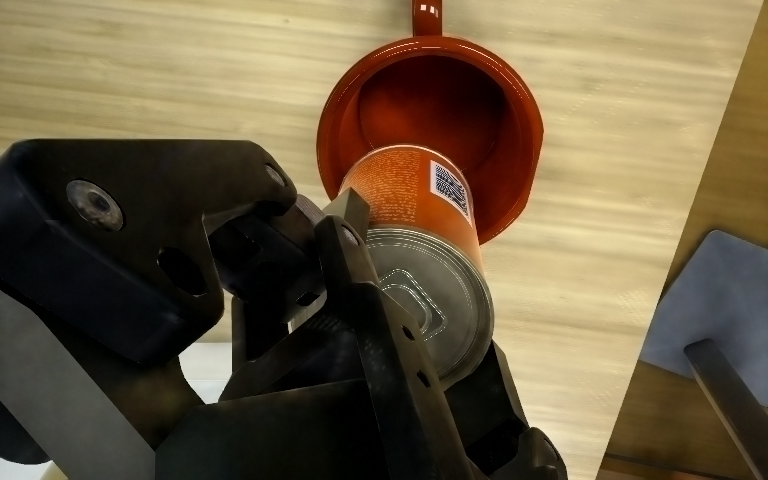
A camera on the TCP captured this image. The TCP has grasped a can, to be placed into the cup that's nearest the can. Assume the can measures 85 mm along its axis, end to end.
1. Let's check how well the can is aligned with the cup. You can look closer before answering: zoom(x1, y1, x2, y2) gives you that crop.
zoom(200, 0, 660, 460)
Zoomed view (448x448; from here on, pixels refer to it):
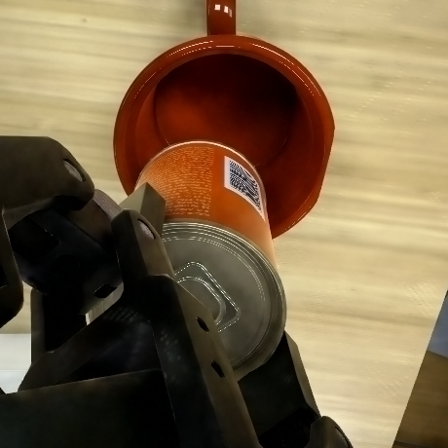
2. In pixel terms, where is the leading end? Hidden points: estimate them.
(199, 203)
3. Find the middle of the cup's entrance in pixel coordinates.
(222, 153)
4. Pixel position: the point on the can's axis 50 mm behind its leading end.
(192, 257)
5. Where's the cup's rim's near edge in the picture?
(233, 48)
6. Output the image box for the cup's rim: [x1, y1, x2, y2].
[122, 48, 325, 242]
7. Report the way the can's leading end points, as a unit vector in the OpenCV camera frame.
[0.07, -0.39, 0.92]
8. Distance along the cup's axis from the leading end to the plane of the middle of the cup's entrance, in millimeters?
14 mm
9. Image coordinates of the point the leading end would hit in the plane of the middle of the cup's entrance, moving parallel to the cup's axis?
(201, 190)
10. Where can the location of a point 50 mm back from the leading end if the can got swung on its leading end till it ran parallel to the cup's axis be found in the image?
(191, 263)
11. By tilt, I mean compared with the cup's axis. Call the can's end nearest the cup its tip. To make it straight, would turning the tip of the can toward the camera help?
Yes
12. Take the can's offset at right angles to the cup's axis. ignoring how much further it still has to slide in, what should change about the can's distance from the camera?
make it closer
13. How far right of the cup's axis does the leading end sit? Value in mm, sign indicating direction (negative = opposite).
-7
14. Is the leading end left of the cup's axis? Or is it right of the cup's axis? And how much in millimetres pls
Left, 7 mm
